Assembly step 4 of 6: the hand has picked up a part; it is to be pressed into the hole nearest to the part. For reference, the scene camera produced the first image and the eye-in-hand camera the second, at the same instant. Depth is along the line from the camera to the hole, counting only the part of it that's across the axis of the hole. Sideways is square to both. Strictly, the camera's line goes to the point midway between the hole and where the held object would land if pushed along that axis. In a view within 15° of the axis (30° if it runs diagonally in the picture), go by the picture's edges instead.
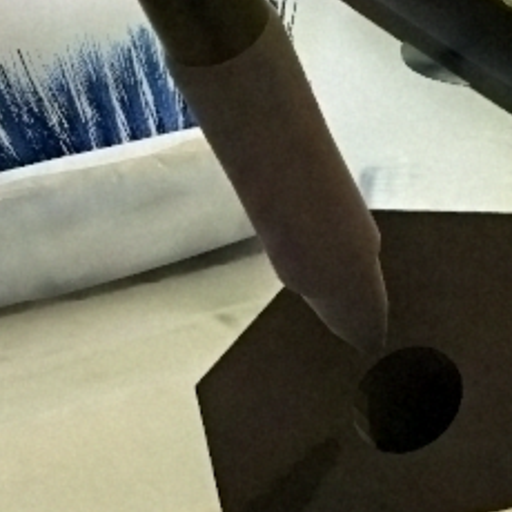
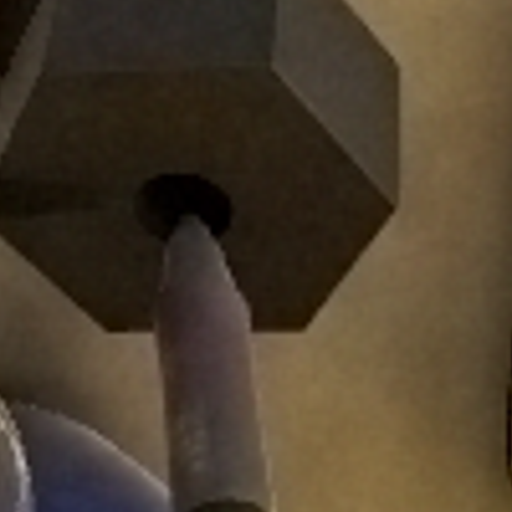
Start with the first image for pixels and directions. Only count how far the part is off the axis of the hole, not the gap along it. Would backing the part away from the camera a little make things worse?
Yes
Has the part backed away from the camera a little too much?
Yes
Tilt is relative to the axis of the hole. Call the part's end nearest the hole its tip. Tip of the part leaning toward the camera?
Yes
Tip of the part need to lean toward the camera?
No
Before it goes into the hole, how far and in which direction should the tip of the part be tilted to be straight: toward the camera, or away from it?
3° away from the camera
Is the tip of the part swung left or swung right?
It's swung left.
